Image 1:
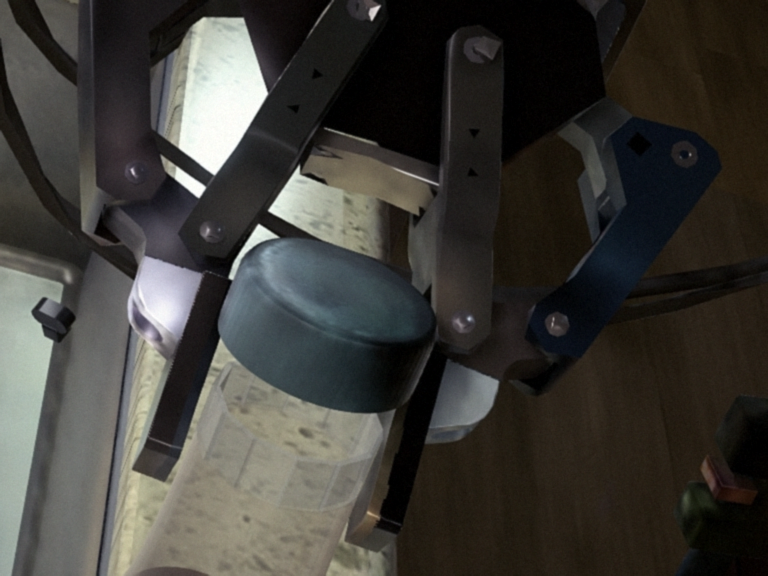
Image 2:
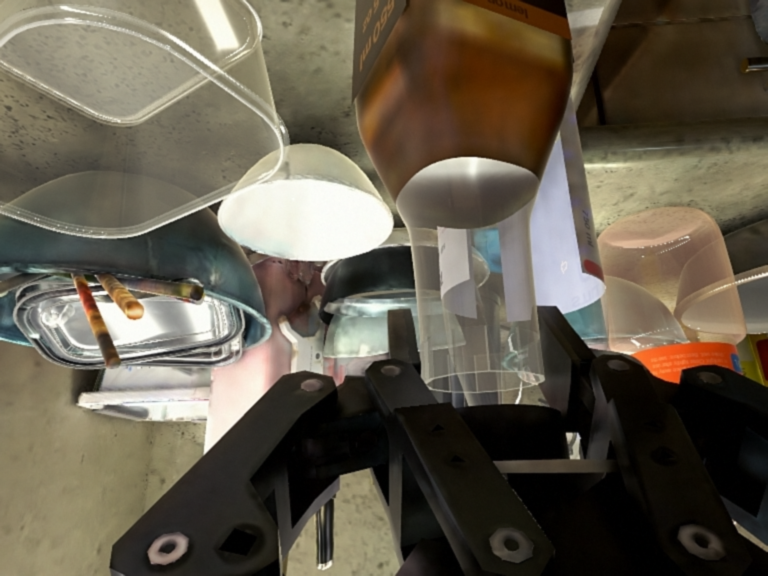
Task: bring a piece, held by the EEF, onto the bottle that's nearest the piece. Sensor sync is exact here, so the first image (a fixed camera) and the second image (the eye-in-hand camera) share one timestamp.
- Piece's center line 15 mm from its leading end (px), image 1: (341, 290)
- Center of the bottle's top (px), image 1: (299, 408)
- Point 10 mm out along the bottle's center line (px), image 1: (315, 368)
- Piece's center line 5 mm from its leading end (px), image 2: (487, 438)
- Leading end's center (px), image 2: (485, 419)
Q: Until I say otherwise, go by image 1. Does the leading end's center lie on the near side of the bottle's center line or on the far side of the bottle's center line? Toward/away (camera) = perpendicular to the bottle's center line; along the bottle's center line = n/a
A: Far side
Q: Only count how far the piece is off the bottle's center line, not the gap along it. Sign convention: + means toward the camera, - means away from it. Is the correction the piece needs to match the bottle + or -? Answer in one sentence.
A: The correction is +.
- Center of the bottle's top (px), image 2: (482, 382)
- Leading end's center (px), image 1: (315, 355)
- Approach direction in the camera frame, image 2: [-0.02, -0.94, 0.34]
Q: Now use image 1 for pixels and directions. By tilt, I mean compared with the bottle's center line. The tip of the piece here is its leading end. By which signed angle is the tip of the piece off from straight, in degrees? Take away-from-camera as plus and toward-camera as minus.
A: -4°
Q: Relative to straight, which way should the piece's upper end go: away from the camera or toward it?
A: Its upper end should go toward the camera.
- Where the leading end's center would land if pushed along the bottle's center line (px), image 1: (297, 399)
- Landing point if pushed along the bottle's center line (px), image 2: (482, 380)
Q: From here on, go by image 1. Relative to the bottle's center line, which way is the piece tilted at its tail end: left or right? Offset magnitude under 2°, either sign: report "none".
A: none
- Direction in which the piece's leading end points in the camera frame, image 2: [-0.03, -0.91, 0.41]
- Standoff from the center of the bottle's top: 10.8 mm
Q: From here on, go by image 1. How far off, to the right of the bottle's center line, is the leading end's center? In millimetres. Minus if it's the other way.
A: -1.0
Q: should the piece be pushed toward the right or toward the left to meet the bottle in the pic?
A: toward the right
